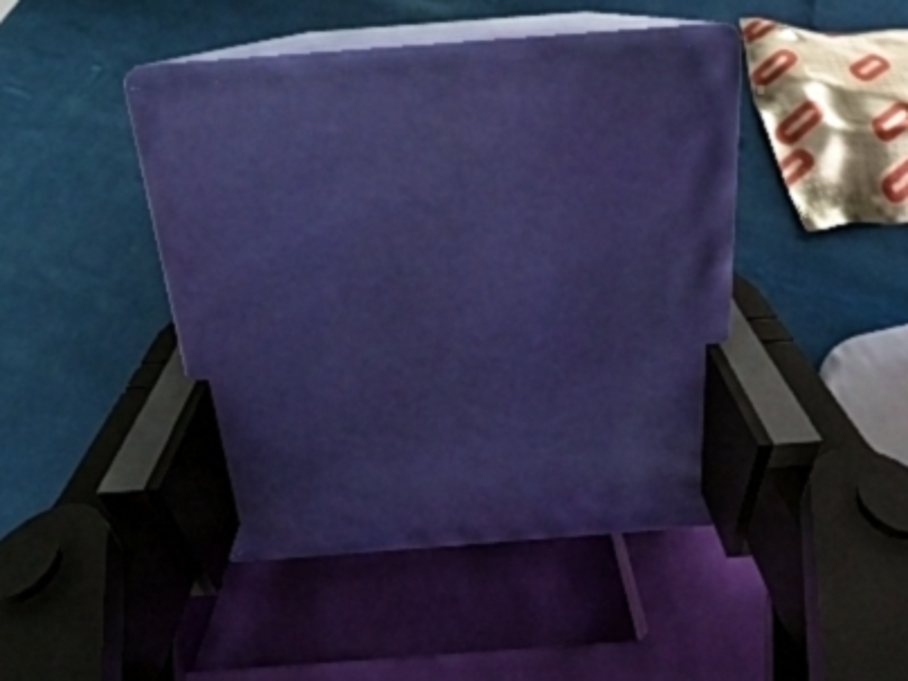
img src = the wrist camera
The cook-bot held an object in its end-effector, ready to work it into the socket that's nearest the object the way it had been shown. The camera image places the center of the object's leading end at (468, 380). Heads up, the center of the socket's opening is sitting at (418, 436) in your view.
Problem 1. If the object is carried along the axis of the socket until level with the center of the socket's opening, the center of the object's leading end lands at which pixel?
(473, 427)
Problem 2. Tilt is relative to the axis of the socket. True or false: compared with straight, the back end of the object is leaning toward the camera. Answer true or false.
false
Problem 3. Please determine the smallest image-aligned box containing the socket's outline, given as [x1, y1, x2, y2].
[156, 307, 650, 675]
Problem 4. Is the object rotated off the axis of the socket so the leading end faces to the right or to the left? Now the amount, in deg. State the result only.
Left, 2 degrees
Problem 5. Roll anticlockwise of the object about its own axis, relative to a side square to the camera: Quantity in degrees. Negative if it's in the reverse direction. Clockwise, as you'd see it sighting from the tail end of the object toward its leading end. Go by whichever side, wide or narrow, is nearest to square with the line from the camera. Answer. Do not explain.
-2
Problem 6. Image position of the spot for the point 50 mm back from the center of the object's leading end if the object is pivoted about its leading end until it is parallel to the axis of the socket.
(443, 153)
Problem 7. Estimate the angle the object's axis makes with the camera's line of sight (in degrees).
52 degrees
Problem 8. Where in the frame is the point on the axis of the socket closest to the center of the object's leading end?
(411, 388)
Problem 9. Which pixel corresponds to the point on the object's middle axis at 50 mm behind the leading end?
(448, 141)
